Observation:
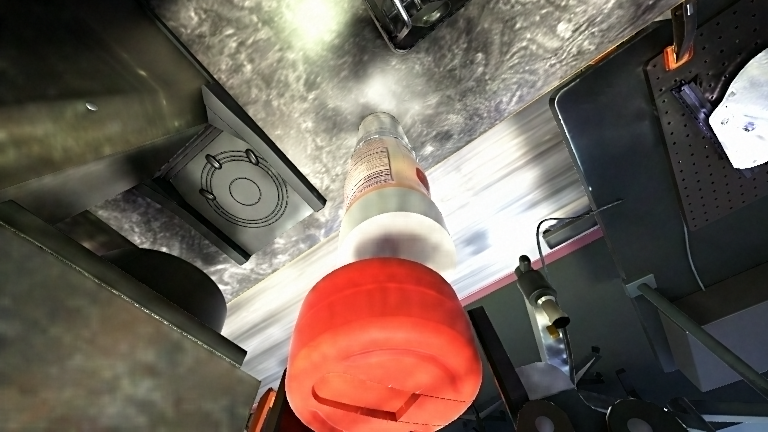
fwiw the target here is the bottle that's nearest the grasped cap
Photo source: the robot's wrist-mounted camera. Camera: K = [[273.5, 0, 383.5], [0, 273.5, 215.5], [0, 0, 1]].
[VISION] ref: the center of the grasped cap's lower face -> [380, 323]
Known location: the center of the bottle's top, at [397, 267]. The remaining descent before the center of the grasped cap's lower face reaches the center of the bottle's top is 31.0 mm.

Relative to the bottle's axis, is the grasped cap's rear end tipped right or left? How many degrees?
1.2 degrees right
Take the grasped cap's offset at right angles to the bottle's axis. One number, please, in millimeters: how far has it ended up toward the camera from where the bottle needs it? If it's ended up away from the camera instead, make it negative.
-6.1 mm
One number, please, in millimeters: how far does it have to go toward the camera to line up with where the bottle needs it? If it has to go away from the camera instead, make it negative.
+6.1 mm
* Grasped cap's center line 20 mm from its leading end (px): [382, 365]
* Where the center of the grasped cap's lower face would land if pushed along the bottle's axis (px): [379, 277]
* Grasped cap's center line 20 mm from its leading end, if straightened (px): [381, 365]
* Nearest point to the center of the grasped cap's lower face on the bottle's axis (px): [402, 312]
